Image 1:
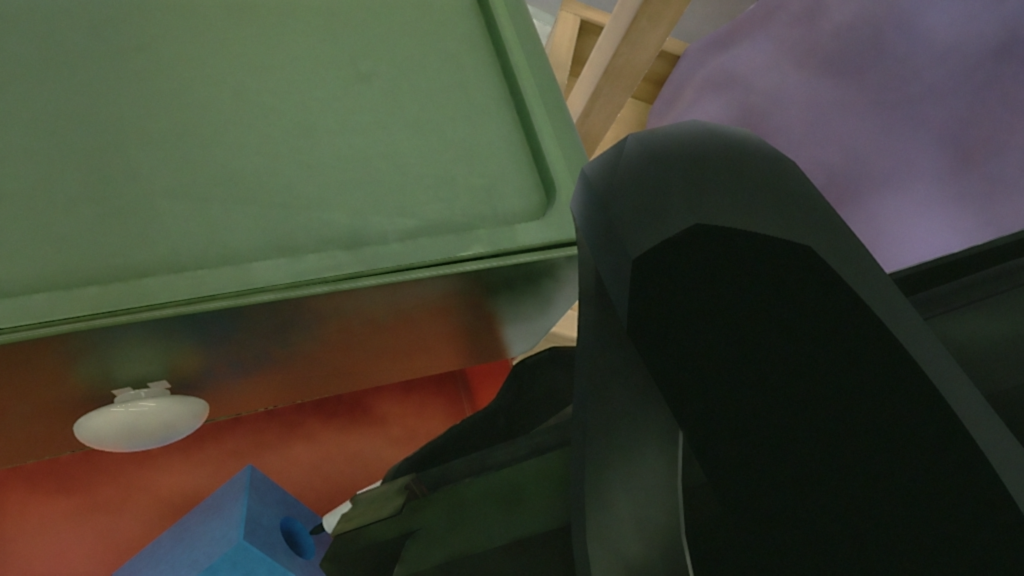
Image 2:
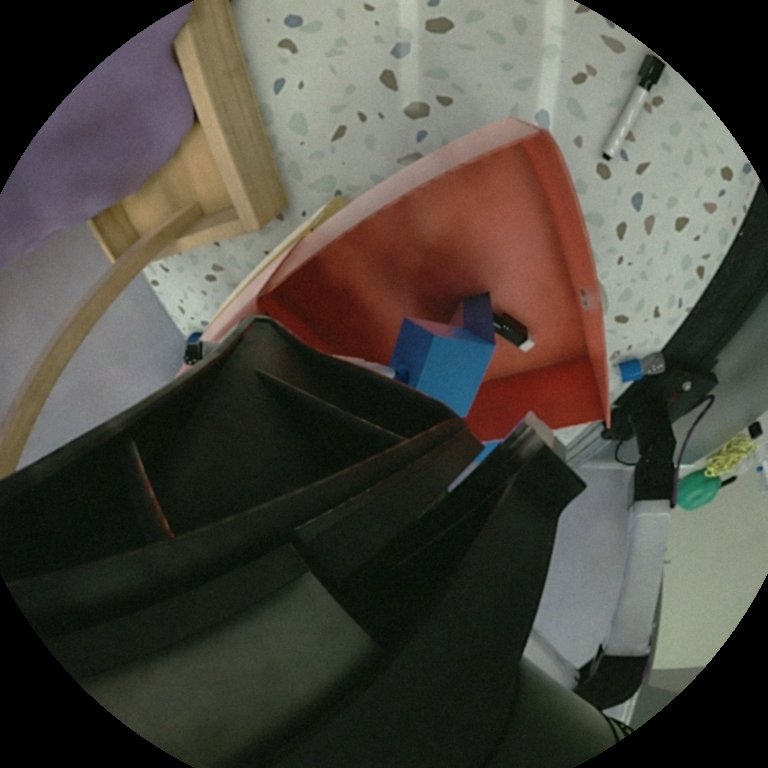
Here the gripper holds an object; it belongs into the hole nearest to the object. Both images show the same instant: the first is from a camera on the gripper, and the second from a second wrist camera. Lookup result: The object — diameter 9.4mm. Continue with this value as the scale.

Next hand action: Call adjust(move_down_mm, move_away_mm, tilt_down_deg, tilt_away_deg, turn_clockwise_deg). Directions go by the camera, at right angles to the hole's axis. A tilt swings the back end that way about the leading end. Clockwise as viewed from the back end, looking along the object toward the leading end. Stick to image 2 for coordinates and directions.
adjust(1.9, 0.1, 2, 13, 0)
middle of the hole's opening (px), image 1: (297, 537)
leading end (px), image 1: (310, 533)
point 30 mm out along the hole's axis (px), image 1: (395, 458)
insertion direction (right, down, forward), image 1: [-0.78, 0.63, -0.03]
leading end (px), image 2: (398, 373)
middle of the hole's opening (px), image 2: (402, 377)
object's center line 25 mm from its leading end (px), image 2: (358, 369)
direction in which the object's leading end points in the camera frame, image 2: [0.71, 0.04, 0.70]
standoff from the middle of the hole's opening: 2.2 mm
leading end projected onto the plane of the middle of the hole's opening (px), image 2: (402, 373)
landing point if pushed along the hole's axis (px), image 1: (303, 539)
